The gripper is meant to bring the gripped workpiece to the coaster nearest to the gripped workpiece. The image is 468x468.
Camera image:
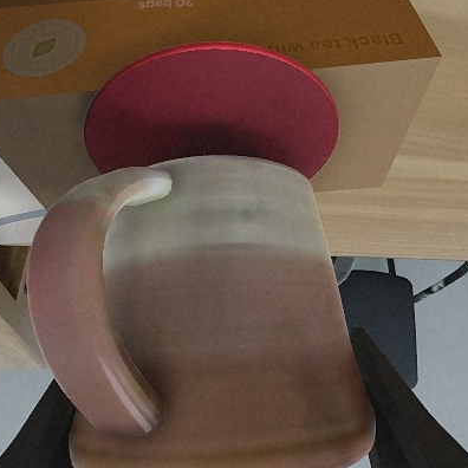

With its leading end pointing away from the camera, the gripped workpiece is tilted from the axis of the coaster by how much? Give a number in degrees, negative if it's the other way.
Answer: -9
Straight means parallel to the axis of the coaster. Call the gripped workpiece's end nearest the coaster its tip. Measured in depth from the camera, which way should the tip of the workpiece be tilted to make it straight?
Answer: Away from the camera
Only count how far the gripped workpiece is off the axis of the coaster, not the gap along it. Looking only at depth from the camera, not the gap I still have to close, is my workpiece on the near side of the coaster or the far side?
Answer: It's on the far side.
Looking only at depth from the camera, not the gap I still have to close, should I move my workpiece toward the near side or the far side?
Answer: Toward the near side.
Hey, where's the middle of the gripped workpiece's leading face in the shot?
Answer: (213, 198)
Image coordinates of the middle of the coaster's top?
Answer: (214, 152)
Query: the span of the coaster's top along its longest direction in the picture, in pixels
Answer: 256 px
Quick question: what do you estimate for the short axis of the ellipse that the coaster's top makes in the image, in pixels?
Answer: 166 px
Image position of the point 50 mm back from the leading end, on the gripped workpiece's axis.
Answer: (220, 336)
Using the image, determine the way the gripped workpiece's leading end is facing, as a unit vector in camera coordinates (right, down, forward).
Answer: [-0.06, -0.92, 0.39]
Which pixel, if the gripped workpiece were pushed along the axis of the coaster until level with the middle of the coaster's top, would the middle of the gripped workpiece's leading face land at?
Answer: (212, 175)
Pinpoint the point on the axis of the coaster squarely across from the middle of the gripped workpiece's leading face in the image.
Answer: (215, 176)
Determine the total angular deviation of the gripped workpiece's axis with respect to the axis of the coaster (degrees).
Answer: 9 degrees
